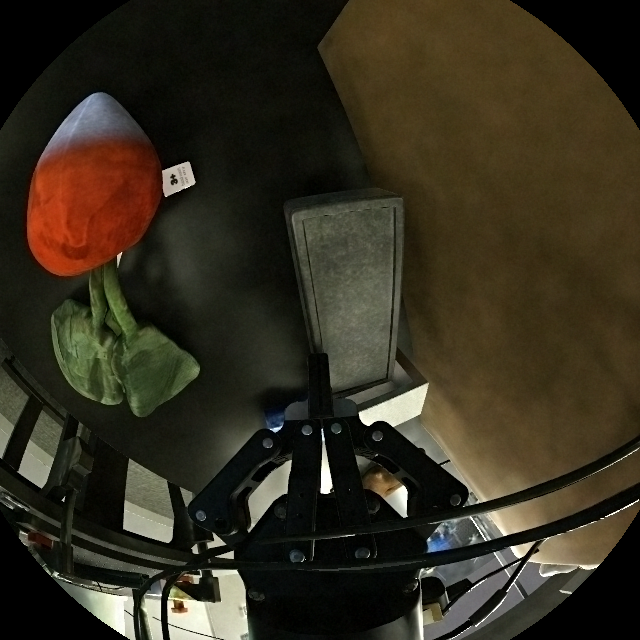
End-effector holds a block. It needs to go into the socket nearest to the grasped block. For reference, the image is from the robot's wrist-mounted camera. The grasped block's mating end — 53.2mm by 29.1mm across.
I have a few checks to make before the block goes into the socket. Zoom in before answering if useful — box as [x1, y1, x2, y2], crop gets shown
[220, 190, 510, 480]
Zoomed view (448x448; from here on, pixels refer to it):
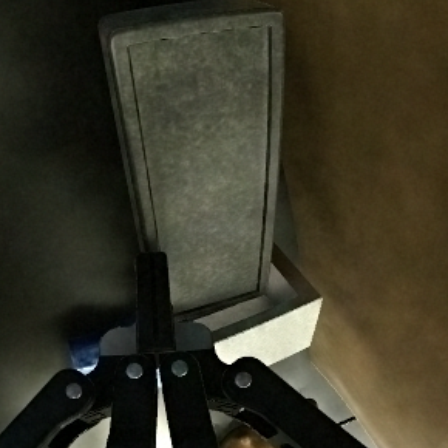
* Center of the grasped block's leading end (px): (206, 289)
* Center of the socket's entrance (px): (235, 294)
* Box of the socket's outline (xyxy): [173, 258, 298, 337]
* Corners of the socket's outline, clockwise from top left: (173, 292), (268, 258), (298, 295), (196, 337)
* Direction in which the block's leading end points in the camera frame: [0.12, 0.79, 0.61]
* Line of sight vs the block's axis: 39.1 degrees
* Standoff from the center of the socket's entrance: 2.4 mm
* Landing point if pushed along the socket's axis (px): (206, 293)
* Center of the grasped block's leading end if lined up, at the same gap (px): (236, 291)
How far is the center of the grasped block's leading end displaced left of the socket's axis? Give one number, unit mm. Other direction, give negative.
14.5
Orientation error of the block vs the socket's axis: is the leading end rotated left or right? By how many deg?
0.4 degrees left
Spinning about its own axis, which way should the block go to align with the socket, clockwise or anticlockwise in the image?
It should go anticlockwise.
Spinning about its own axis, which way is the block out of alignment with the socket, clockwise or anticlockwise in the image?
It's out clockwise.
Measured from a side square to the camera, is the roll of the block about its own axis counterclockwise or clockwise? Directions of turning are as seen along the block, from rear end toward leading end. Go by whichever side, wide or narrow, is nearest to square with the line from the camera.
Counterclockwise
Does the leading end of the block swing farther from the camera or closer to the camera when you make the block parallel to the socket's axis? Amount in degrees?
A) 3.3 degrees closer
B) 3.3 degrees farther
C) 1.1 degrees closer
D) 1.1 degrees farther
A
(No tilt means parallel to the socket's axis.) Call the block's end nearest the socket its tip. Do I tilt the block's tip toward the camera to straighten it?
Yes.
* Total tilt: 3.3 degrees
